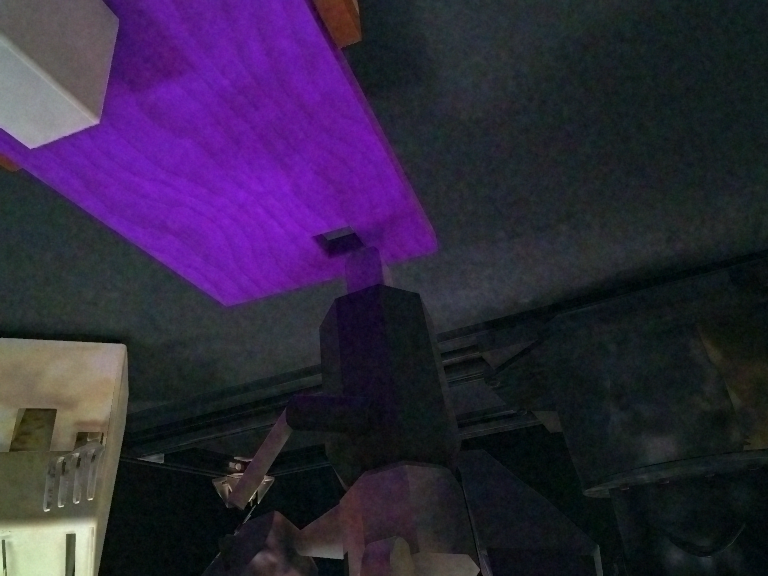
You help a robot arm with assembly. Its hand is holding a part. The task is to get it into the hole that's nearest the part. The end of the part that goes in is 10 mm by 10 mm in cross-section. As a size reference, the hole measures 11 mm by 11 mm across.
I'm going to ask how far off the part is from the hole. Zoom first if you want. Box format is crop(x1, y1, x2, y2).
crop(230, 190, 430, 390)
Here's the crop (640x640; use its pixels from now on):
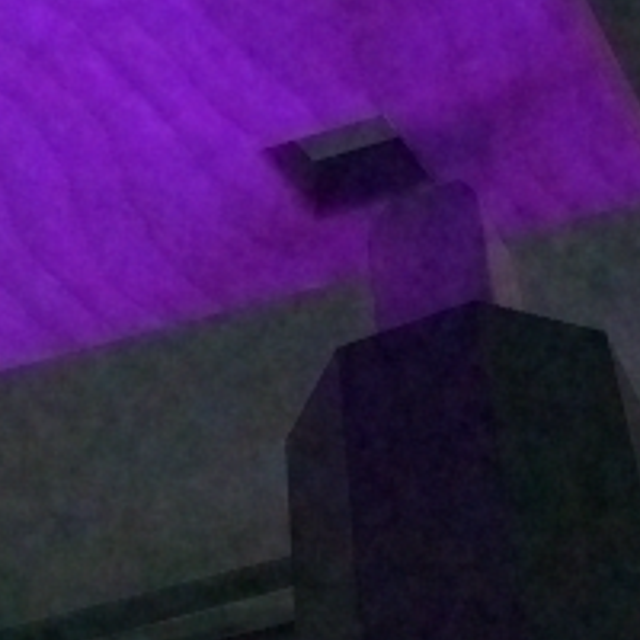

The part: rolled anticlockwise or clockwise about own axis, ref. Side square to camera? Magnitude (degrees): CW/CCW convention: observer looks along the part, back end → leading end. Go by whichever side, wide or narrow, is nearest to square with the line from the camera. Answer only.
15 degrees anticlockwise

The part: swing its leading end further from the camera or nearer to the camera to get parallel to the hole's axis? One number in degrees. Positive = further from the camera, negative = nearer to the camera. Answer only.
-16

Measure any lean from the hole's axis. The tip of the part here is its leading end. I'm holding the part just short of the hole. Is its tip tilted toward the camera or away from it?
Away from the camera.

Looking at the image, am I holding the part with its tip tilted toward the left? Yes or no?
Yes

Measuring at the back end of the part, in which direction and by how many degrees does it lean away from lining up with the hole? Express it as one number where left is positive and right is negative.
-2°
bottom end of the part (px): [437, 218]
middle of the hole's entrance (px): [347, 169]
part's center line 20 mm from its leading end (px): [462, 388]
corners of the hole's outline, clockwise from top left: [258, 154], [383, 118], [433, 184], [314, 216]
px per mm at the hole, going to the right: 11.4
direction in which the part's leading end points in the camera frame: [-0.12, -0.71, 0.70]
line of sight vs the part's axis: 43 degrees
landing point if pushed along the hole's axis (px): [431, 160]
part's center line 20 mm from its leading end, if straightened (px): [456, 427]
